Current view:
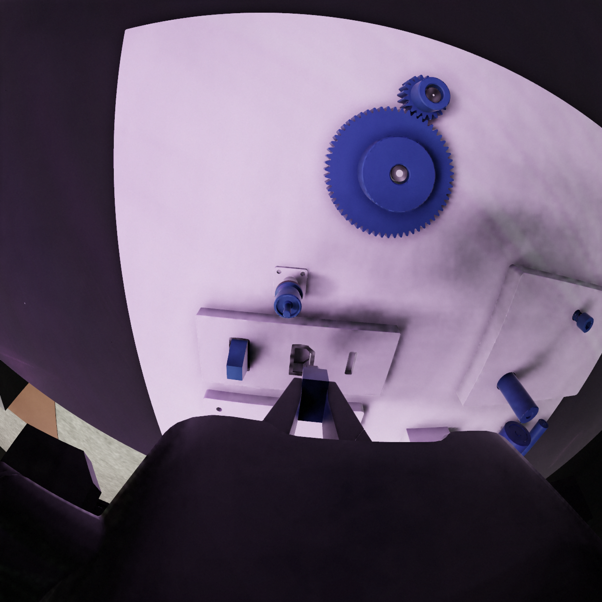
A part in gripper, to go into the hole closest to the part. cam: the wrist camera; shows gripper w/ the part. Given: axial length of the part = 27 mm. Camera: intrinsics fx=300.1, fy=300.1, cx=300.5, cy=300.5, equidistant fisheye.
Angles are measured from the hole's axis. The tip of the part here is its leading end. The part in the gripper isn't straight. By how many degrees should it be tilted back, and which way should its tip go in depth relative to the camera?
21°, tip toward the camera
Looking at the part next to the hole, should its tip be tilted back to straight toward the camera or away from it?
Its tip should be tilted back toward the camera.
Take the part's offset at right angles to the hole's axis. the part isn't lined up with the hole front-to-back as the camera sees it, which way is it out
forward, toward the camera
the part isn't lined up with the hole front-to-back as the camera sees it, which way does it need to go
back, away from the camera
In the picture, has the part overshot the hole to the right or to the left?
It has overshot to the right.
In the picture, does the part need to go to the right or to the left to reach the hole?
It needs to go to the left.
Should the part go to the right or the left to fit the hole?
It should go to the left.
